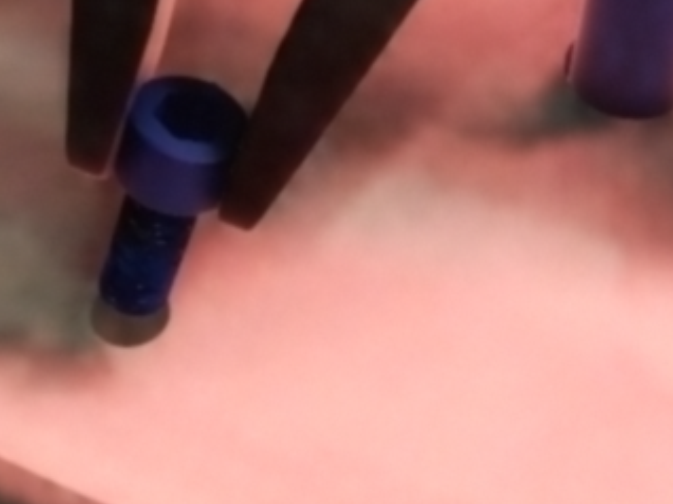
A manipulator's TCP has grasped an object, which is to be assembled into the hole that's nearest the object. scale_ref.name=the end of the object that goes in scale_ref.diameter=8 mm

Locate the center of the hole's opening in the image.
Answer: (129,313)
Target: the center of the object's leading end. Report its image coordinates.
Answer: (132,291)
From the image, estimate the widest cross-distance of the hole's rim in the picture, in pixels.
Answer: 78 px
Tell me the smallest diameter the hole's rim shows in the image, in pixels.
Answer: 63 px
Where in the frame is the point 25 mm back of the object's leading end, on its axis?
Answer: (183,137)
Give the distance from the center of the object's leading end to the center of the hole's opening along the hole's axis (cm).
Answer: 0.2 cm
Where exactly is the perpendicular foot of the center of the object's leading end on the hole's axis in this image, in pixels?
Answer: (128,304)
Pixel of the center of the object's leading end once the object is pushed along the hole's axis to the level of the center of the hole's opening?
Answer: (134,299)
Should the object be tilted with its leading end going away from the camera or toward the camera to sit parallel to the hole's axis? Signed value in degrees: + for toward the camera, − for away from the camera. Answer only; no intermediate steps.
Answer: -2
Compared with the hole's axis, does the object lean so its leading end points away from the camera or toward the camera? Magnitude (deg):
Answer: toward, 2°
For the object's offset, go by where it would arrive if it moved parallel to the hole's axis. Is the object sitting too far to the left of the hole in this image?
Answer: No
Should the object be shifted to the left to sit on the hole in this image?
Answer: Yes
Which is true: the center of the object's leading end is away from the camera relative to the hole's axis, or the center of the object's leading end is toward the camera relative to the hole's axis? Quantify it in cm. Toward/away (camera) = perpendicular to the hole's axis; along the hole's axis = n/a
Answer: away, 0.2 cm
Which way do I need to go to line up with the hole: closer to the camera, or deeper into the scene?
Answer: Closer to the camera.
